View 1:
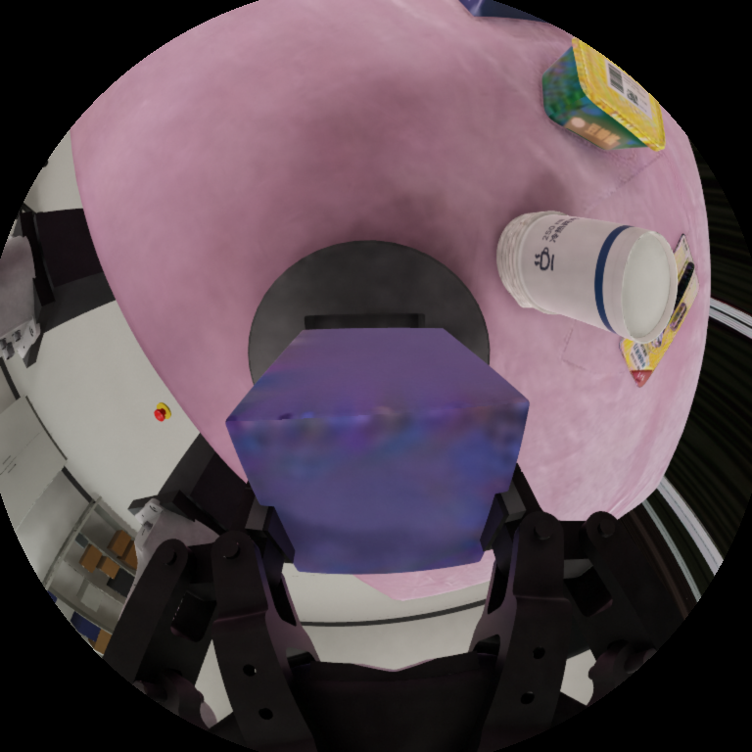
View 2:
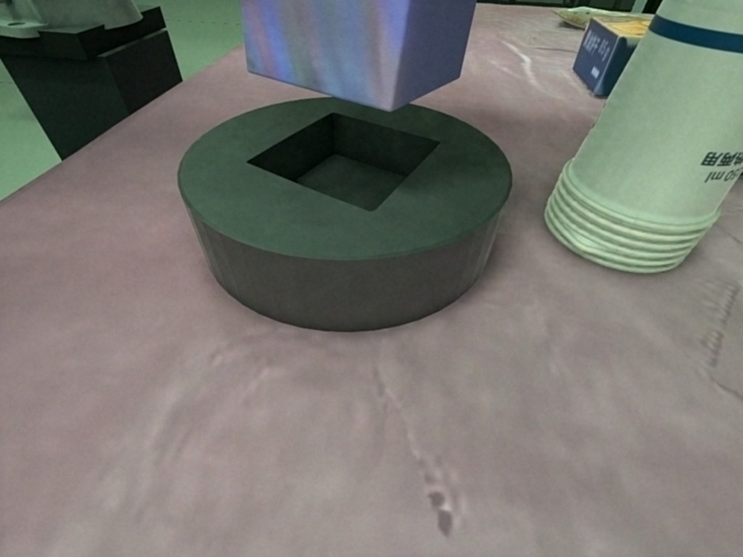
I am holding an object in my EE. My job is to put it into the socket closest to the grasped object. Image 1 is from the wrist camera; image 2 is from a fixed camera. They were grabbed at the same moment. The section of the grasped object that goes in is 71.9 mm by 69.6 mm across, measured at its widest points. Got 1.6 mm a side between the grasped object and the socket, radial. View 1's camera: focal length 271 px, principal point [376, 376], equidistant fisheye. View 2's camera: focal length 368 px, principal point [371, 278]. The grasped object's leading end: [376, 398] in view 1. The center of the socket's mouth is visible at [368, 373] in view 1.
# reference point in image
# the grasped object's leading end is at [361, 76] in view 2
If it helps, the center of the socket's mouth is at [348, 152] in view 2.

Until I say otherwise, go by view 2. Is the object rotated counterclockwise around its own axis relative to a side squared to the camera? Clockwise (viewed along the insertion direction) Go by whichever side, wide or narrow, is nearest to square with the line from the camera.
no
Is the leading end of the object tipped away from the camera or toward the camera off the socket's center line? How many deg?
toward, 4°
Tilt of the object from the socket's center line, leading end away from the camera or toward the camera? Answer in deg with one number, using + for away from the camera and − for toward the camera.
-4
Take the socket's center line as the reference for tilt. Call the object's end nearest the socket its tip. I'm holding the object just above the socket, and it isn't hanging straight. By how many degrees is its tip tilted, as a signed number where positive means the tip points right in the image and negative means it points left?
-3°
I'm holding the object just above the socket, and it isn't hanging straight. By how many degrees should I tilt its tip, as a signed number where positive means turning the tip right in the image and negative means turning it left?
3°
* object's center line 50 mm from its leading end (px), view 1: [379, 462]
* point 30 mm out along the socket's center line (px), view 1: [367, 398]
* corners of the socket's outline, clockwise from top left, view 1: [303, 315], [429, 313], [421, 420], [317, 421]
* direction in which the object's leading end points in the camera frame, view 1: [-0.02, -0.37, 0.93]
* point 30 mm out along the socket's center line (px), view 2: [347, 87]
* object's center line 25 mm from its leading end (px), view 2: [365, 4]
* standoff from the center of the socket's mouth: 34.5 mm
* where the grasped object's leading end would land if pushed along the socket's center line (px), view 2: [360, 152]
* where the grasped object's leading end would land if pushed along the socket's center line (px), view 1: [376, 368]
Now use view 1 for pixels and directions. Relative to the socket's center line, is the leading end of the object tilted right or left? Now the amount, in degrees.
0°
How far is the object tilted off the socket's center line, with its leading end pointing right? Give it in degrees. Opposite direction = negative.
0
